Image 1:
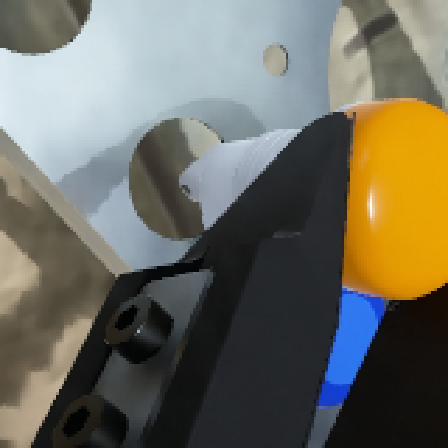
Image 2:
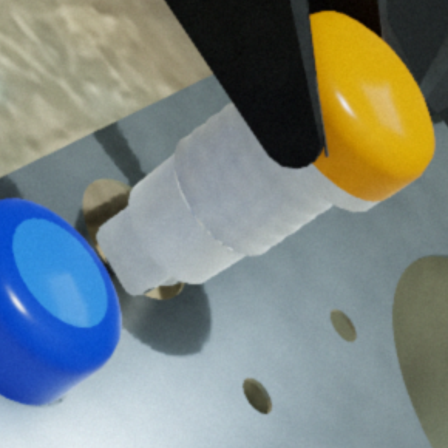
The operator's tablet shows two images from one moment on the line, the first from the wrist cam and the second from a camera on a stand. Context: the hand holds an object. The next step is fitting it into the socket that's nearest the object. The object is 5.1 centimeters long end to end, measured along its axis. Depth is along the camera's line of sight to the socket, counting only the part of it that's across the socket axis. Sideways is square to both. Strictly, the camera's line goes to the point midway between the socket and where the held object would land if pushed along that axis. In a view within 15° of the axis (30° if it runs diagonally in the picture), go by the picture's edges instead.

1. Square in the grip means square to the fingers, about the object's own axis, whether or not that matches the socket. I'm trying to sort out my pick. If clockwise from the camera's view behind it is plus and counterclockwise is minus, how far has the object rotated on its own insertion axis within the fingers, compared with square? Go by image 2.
12°

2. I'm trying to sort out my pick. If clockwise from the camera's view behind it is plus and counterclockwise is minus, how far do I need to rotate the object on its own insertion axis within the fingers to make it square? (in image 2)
-12°

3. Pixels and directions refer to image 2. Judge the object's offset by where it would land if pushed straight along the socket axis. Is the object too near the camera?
Yes

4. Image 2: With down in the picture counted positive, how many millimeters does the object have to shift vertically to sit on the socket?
-2.4 mm

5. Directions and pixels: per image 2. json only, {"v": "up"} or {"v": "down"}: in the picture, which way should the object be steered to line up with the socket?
{"v": "up"}

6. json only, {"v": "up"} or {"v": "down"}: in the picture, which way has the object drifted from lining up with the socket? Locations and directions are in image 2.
{"v": "down"}
